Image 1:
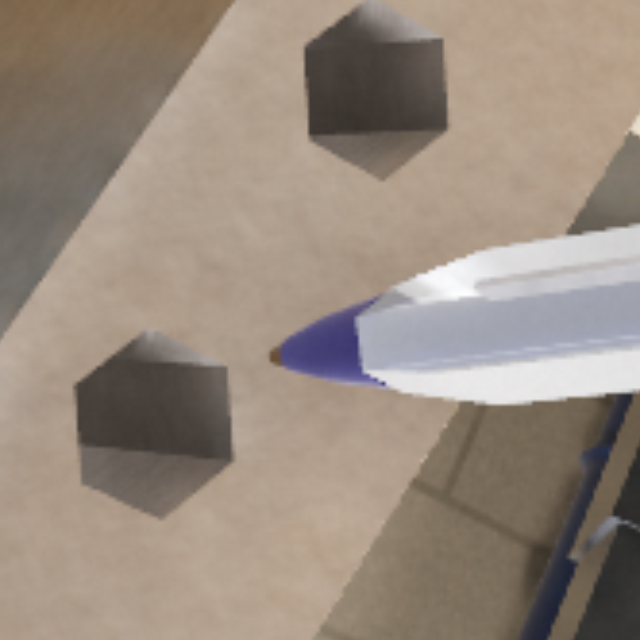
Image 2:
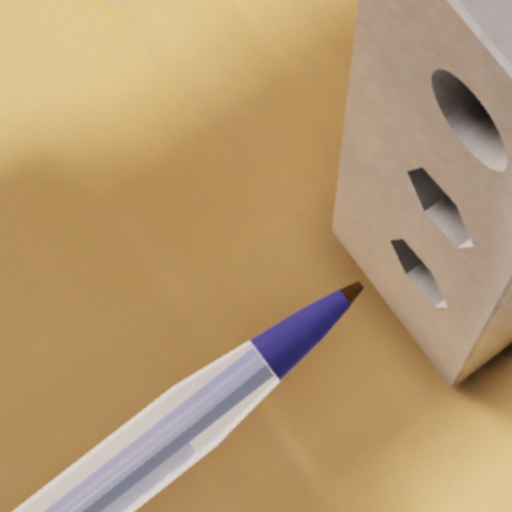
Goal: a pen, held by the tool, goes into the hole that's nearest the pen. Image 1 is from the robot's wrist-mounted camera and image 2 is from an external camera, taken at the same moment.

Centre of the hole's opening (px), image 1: [155, 423]
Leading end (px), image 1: [274, 356]
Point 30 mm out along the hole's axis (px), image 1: [416, 447]
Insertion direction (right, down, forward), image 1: [-0.62, 0.01, 0.78]
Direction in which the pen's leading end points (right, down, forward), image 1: [-0.65, 0.10, 0.75]
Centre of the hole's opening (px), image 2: [439, 208]
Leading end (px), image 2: [362, 283]
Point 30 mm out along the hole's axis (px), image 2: [204, 376]
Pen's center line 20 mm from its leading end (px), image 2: [210, 403]
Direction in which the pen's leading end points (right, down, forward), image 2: [0.78, -0.58, 0.25]
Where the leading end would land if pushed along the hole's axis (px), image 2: [439, 227]
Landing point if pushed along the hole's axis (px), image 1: [188, 351]

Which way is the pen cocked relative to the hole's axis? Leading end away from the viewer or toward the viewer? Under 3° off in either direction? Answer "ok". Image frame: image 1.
ok

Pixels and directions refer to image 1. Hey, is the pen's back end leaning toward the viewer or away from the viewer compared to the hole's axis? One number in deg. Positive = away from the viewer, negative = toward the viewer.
2

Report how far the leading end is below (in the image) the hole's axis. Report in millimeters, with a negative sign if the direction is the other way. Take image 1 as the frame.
-4.4

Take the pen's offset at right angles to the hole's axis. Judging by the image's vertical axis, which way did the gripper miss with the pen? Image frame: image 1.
Up

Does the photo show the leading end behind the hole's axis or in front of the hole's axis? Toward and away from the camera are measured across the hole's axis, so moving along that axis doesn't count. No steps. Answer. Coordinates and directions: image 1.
Behind

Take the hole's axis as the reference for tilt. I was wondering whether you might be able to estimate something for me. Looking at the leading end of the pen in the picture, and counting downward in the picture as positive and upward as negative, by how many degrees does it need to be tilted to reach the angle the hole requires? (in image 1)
-6°

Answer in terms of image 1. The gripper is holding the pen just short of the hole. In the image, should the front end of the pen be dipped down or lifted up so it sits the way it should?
up

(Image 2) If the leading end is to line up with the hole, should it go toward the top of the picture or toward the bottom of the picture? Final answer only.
Up

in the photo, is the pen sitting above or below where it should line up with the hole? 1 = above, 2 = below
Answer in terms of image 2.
2
